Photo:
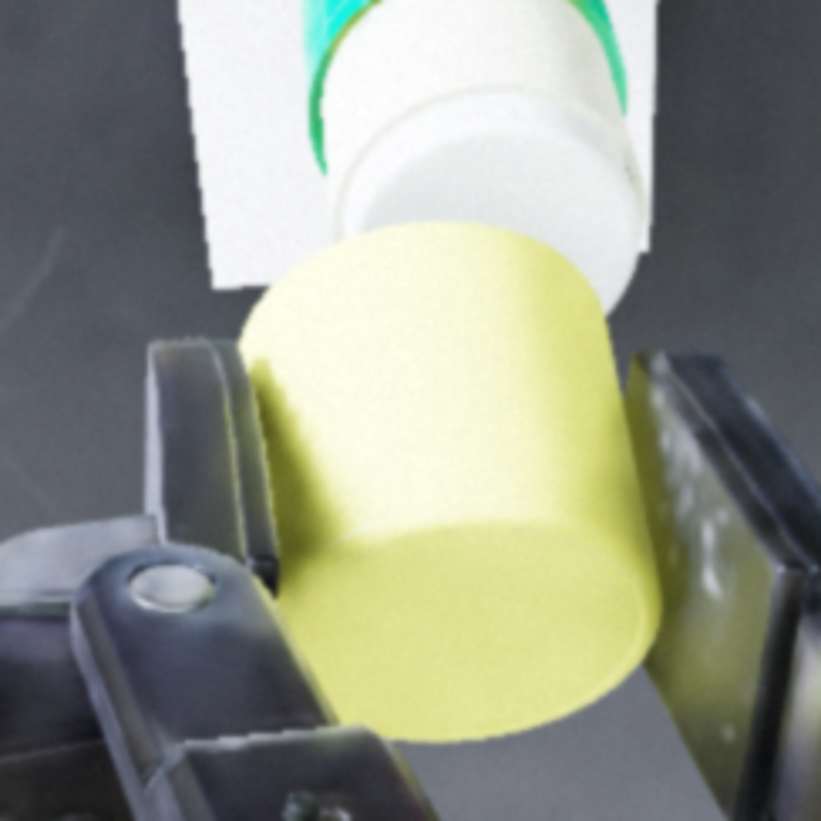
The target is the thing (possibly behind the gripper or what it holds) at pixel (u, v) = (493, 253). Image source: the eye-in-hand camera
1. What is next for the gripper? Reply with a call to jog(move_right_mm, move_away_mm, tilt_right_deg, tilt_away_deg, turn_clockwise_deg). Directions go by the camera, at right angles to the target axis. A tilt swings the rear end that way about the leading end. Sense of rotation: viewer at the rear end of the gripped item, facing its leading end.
jog(7.2, -3.0, 0, -12, 0)

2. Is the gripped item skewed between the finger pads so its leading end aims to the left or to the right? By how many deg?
Right, 1°
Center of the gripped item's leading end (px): (421, 352)
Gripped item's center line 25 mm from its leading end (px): (454, 596)
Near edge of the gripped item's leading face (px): (397, 223)
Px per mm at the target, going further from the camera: 9.9
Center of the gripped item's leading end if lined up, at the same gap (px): (504, 308)
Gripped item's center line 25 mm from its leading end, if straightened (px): (446, 549)
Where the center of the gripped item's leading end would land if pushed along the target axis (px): (413, 296)
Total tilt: 12°
